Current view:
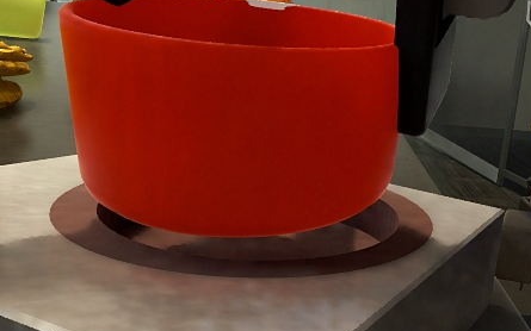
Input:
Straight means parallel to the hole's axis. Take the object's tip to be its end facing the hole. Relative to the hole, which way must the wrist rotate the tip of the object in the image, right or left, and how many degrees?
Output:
Left, 3 degrees
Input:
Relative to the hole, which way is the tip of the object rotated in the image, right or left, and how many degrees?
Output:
Right, 3 degrees
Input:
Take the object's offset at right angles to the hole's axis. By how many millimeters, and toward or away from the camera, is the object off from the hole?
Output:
7.4 mm toward the camera.
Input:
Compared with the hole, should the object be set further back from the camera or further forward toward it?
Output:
Further back
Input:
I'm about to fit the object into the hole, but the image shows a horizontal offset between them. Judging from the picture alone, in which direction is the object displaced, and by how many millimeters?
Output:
Left, 2.7 mm.
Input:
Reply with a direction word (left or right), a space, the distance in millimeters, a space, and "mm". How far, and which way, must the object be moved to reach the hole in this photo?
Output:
right 2.7 mm
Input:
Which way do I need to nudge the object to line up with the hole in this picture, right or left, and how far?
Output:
Right, 2.7 mm
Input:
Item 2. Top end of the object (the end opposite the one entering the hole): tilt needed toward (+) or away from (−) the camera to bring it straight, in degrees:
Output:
-7°
